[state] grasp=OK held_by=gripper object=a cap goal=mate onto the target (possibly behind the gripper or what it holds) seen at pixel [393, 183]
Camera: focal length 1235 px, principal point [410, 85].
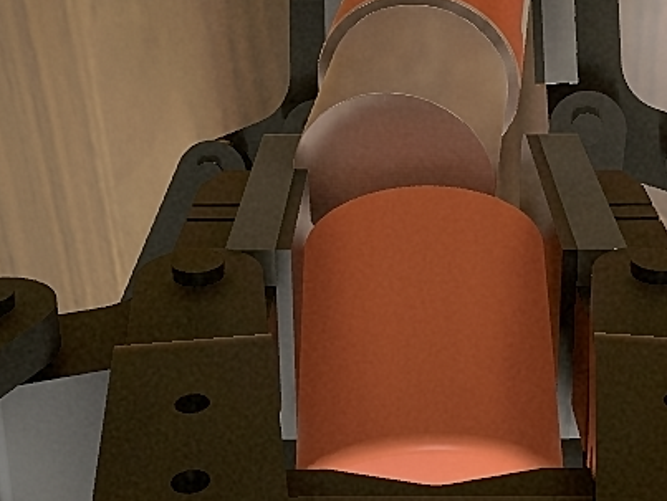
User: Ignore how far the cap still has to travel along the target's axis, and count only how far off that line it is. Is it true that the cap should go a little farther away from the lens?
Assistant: No
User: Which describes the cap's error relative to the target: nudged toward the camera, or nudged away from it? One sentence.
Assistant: It's nudged away from the camera.
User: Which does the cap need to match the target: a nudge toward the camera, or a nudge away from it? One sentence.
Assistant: It needs a nudge toward the camera.
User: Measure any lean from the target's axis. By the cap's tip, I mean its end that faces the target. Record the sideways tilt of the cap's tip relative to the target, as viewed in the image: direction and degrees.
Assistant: Left, 11°
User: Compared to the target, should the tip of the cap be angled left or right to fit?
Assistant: Right.
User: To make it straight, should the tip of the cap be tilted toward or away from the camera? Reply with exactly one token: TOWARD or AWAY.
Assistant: AWAY
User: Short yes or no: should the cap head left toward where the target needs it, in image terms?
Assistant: Yes
